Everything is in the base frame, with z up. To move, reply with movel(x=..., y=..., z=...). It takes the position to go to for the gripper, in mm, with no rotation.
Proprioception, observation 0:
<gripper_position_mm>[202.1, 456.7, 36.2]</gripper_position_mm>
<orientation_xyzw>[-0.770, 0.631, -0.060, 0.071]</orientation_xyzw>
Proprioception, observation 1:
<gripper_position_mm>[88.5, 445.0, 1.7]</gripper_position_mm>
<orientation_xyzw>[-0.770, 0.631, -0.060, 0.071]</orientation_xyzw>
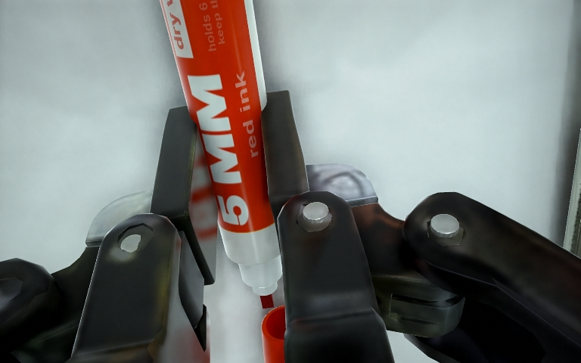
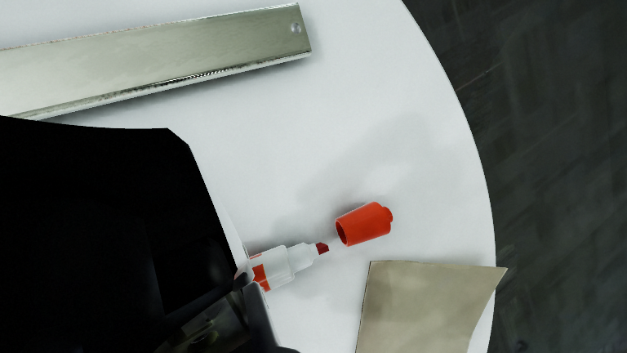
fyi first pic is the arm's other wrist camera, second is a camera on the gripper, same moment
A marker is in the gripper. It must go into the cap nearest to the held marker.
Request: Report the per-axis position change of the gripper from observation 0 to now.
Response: [-113.6, -11.7, -34.5]
